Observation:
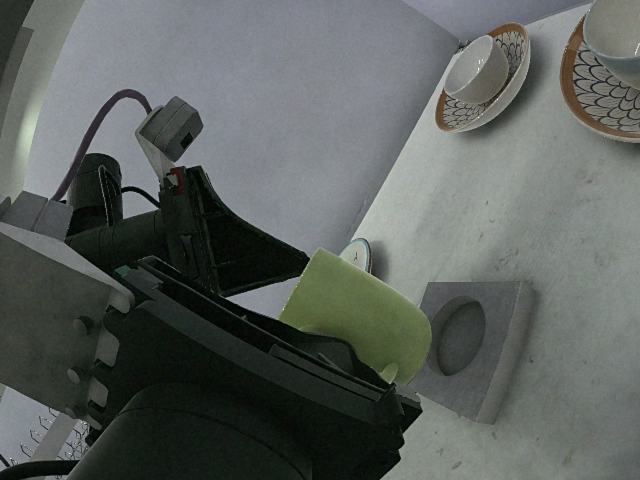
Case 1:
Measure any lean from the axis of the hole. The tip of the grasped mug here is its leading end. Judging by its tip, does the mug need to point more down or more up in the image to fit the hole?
up

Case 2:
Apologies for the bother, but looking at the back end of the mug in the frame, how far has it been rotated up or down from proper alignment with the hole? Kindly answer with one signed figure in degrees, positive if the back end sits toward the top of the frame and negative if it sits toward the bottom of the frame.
+5°

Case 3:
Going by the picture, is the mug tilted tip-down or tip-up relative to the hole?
tip-down

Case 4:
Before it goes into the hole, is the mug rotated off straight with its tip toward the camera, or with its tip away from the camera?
It's rotated with its tip toward the camera.

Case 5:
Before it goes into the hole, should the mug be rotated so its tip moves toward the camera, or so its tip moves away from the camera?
It should be rotated so its tip moves away from the camera.

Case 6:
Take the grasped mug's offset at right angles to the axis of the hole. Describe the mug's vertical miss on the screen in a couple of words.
Too far down

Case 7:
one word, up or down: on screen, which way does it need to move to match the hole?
up

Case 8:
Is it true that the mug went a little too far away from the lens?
No

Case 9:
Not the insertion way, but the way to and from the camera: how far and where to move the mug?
11 mm farther from the camera

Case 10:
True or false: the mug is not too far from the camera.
True
